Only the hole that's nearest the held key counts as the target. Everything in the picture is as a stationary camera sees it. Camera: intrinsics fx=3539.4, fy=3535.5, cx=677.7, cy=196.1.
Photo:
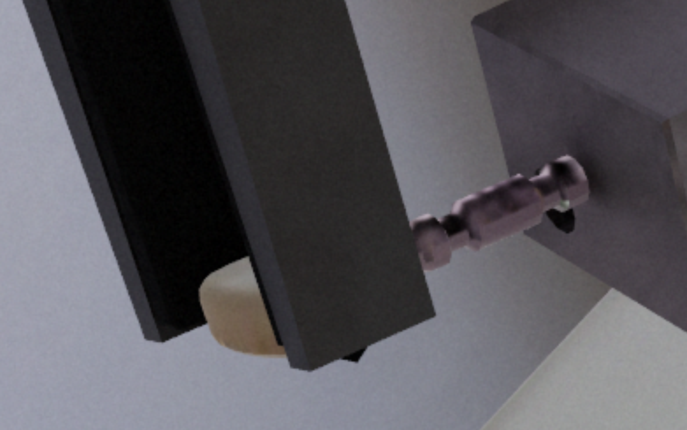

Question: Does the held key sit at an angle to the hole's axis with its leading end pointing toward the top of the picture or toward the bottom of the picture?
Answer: Down
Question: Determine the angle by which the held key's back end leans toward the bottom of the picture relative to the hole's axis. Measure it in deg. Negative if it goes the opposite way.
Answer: -2
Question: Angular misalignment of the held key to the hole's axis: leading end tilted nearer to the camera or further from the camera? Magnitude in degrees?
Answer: 4° further
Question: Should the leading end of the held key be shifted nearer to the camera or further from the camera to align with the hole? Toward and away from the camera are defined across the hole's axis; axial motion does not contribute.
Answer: Further
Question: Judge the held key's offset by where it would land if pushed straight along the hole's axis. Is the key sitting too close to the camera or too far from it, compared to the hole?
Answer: Too close
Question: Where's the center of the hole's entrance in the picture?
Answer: (554, 200)
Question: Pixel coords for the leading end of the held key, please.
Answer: (575, 178)
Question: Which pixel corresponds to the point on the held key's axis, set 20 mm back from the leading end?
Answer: (404, 253)
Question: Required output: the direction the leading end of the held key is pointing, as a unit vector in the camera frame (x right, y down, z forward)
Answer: [0.80, -0.36, 0.47]
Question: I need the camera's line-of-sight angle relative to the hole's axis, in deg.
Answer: 67
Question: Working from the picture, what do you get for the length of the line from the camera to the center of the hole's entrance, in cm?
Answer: 35.6 cm
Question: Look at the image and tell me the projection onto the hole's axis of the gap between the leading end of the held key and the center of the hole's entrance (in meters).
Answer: 0.0006
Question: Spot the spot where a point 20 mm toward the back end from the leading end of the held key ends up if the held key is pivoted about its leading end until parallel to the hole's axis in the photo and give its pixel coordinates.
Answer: (402, 263)
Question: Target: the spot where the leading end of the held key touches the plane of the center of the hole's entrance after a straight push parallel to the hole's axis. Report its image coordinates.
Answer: (579, 176)
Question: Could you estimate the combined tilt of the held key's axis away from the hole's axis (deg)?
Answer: 5
